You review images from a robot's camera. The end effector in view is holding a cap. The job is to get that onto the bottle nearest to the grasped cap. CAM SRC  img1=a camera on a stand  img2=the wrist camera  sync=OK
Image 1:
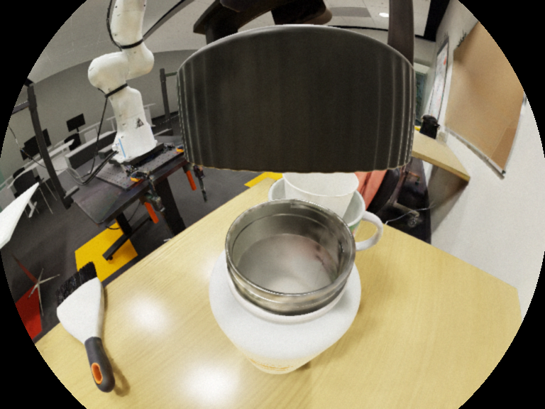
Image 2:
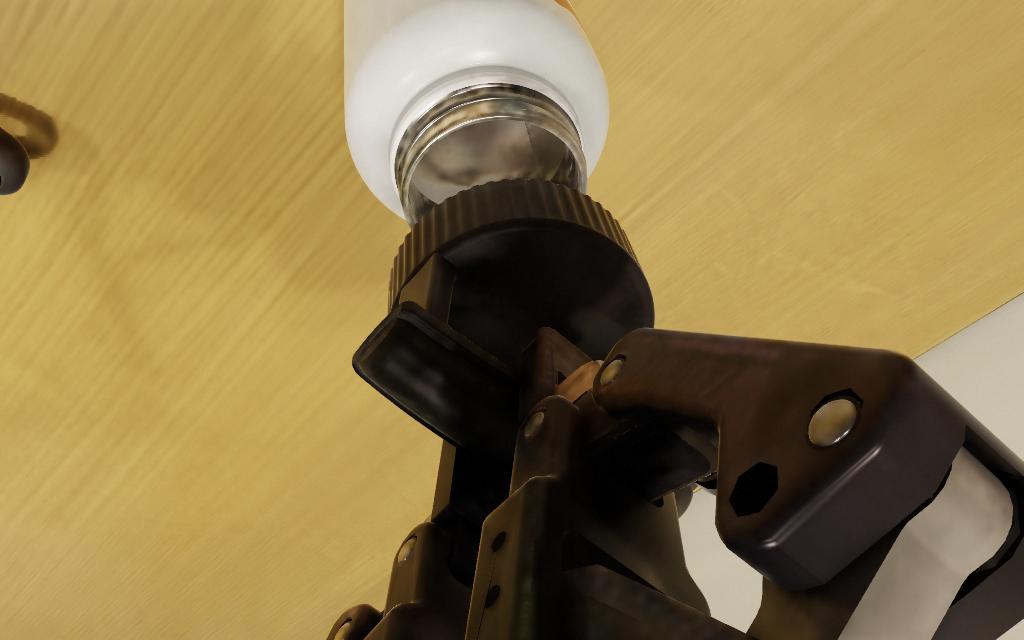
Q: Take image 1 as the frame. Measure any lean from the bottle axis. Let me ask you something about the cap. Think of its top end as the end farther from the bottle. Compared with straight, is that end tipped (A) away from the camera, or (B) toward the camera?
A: A
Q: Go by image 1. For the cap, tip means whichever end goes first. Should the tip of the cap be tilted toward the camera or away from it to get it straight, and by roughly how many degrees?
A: Away from the camera, 10°
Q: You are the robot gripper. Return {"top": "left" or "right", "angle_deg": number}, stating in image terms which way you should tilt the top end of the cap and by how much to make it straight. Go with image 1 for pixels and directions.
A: {"top": "right", "angle_deg": 4}
